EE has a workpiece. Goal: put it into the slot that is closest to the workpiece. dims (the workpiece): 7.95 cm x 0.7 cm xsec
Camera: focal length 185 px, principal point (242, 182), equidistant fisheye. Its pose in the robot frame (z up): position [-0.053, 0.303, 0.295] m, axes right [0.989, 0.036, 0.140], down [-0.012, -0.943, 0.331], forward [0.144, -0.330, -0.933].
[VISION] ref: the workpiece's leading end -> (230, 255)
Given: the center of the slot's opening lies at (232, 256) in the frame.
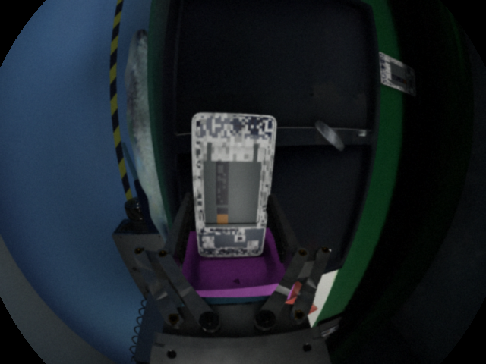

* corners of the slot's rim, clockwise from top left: (199, 255), (263, 251), (265, 256), (199, 260)
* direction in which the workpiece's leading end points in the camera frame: [-0.05, 0.94, 0.34]
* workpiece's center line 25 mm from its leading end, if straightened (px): (230, 239)
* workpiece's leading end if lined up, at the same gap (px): (232, 255)
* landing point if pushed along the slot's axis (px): (230, 256)

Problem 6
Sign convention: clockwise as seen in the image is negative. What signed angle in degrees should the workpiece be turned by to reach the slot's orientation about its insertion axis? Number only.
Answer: 3

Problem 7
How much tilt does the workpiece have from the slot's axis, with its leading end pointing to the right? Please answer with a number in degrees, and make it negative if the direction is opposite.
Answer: -1

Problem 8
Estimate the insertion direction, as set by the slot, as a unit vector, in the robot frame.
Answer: [0.00, -1.00, 0.00]

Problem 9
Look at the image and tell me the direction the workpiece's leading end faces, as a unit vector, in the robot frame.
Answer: [-0.01, -1.00, -0.02]

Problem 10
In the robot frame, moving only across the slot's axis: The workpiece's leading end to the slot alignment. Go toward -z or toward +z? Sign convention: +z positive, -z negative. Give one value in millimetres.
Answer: 0.4
